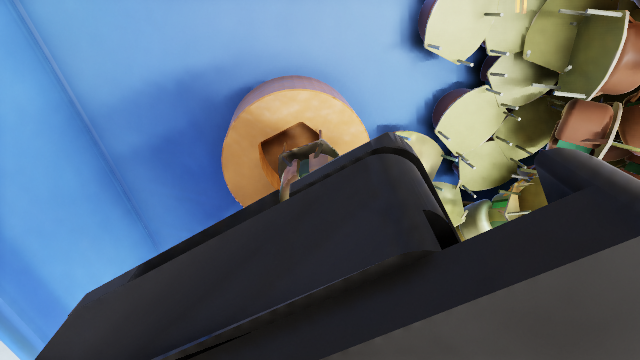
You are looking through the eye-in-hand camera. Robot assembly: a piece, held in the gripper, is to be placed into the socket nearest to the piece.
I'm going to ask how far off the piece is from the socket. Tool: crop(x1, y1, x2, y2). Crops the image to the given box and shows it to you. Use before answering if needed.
crop(200, 80, 380, 260)
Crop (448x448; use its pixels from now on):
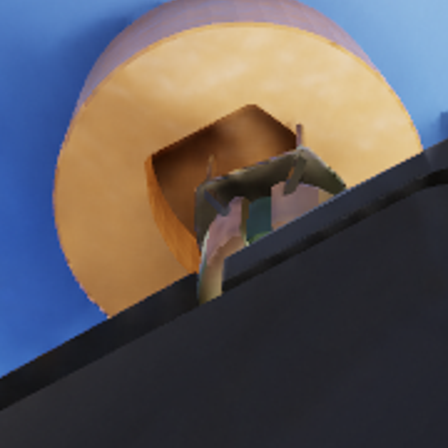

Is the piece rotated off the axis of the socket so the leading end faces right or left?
right

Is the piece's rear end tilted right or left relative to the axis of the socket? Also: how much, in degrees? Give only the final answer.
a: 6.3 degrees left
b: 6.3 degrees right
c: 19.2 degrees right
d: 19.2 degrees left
a

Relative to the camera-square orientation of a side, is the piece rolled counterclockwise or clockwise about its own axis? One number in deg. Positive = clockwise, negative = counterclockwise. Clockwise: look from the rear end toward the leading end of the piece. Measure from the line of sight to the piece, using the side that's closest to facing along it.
-20.0
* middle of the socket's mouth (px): (245, 211)
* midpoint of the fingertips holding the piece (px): (289, 266)
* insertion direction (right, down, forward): [-0.12, -0.45, 0.88]
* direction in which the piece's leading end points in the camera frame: [-0.02, -0.50, 0.87]
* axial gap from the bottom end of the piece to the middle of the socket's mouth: 1.4 mm
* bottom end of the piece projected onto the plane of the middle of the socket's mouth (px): (285, 208)
